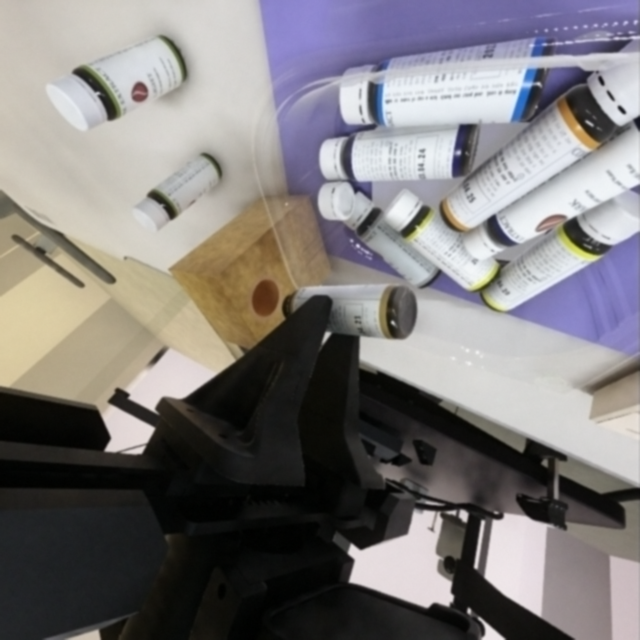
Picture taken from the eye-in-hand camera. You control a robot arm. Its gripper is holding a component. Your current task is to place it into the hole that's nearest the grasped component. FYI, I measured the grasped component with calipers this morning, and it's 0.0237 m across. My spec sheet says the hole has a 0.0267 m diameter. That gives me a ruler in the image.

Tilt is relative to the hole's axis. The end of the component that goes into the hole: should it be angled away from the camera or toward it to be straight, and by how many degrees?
Toward the camera, 10°

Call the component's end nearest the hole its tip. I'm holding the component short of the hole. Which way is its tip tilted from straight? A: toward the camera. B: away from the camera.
B

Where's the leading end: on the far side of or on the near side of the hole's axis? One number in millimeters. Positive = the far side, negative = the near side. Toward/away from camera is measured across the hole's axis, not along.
-15.2

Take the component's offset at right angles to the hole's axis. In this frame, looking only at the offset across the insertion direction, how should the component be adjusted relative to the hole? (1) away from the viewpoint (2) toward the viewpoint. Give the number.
1

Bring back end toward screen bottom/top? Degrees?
Toward screen bottom, 7°
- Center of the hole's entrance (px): [266, 298]
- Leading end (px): [292, 307]
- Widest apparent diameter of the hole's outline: 38 px
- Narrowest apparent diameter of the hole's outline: 26 px
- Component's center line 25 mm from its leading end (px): [325, 309]
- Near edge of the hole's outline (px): [252, 295]
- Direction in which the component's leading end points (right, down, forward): [-0.75, -0.06, 0.66]
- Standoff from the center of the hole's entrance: 35.5 mm
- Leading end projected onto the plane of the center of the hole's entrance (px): [249, 298]
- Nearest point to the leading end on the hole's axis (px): [307, 307]
